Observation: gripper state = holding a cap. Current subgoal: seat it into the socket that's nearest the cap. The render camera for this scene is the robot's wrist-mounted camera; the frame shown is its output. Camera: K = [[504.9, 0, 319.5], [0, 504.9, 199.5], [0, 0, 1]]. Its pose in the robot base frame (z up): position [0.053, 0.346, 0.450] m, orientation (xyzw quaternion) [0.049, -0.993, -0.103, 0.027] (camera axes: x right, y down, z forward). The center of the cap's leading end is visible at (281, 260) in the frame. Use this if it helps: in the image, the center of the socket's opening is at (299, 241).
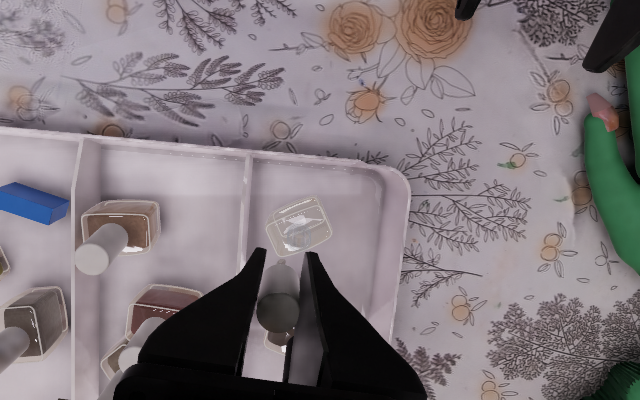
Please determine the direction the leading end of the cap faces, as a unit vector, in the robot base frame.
[0.02, 0.01, -1.00]
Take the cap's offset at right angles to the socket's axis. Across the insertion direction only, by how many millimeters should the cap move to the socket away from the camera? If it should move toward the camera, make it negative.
-8.3 mm
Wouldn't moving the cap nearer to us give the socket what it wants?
Yes
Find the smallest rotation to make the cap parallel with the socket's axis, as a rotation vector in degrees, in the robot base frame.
[-1, 1, 0]
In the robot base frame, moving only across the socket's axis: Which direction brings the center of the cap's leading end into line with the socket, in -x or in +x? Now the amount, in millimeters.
-x, 7.4 mm
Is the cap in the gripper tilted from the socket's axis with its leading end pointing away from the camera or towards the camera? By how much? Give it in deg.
Away, 0.6 deg
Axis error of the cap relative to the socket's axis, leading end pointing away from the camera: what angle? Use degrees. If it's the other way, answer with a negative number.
+0.6
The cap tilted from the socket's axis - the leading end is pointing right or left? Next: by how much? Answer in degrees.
Left, 1.0 deg
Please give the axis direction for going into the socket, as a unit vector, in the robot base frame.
[0.00, 0.00, -1.00]
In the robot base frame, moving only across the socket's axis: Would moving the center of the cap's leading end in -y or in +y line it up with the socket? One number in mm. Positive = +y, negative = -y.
-8.7
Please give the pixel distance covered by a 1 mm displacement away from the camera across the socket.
2.1
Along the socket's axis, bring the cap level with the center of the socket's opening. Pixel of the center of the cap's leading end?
(281, 257)
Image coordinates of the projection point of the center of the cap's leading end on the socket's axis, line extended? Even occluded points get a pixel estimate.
(299, 244)
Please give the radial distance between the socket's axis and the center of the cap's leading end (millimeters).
11.4 mm
